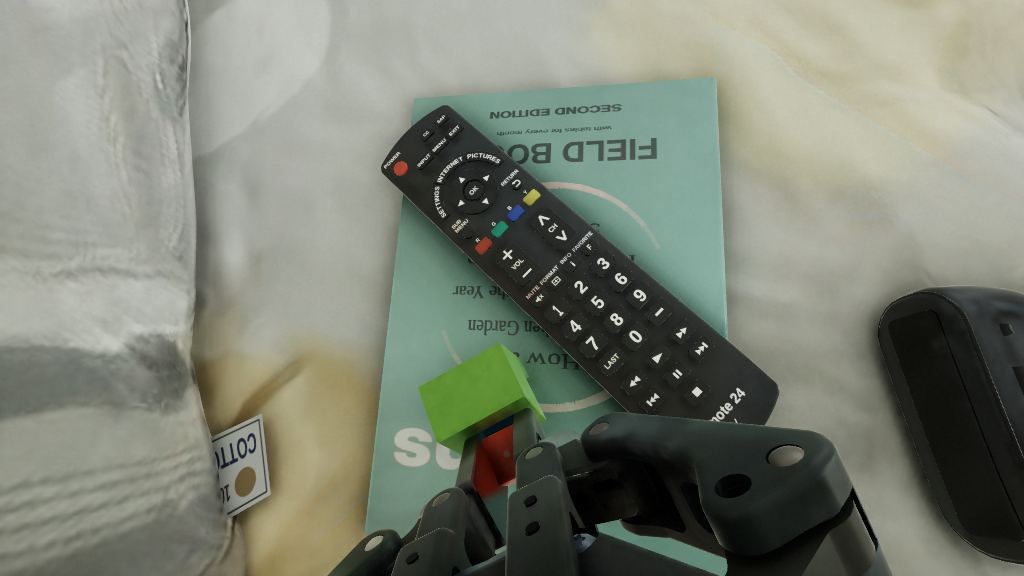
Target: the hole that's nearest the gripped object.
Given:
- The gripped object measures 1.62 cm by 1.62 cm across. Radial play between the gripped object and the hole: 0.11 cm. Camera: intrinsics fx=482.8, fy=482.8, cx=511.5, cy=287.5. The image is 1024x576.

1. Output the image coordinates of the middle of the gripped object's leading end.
(502, 433)

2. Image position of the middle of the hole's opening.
(500, 430)

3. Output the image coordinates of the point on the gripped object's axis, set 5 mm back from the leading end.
(508, 446)

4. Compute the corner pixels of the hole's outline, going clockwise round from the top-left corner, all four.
(470, 437), (515, 412), (528, 424), (487, 447)

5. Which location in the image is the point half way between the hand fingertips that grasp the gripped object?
(510, 447)

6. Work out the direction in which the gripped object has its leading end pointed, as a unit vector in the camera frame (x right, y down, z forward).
[-0.40, -0.81, 0.43]

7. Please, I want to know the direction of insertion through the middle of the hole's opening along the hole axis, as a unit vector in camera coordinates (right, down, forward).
[-0.40, -0.74, 0.54]

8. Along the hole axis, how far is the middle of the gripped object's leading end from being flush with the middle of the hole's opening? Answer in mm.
4 mm

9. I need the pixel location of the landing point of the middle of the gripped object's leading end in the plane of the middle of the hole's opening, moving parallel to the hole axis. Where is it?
(498, 424)

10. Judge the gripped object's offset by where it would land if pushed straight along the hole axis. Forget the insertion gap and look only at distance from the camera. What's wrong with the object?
Too close to the camera.

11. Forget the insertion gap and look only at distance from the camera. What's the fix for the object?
Move it away from the camera.

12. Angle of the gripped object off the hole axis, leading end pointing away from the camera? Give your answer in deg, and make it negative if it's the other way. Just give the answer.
-8

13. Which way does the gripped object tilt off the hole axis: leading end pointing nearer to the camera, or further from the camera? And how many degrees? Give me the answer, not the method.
nearer, 8°

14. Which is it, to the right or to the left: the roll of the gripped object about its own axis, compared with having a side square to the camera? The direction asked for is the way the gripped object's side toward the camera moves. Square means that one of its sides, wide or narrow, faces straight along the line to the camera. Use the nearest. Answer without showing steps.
left
